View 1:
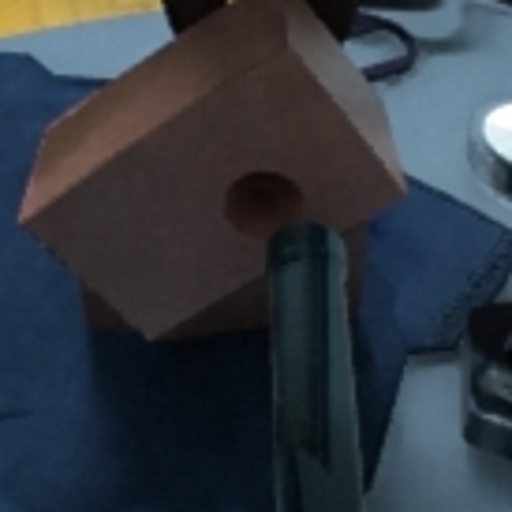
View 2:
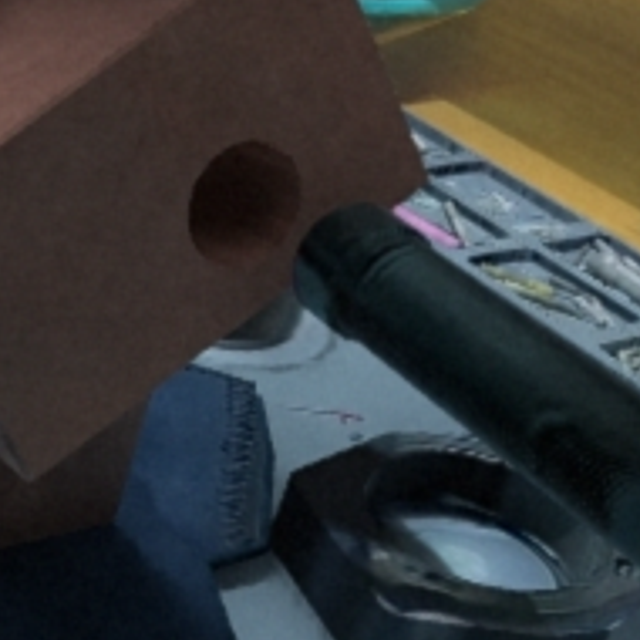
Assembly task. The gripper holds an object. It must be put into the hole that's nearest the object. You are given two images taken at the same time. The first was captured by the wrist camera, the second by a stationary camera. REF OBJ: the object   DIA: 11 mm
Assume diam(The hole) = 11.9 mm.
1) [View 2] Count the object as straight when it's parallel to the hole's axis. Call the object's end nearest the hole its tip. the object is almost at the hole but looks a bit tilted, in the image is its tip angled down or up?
its tip is angled up.
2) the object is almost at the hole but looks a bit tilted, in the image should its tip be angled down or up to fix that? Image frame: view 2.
its tip should be angled down.
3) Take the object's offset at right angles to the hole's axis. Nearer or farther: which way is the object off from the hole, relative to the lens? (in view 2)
Farther
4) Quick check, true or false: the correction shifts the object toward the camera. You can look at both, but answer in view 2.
True
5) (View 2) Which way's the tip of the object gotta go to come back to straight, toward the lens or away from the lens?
Away
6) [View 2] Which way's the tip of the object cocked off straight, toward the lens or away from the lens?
Toward
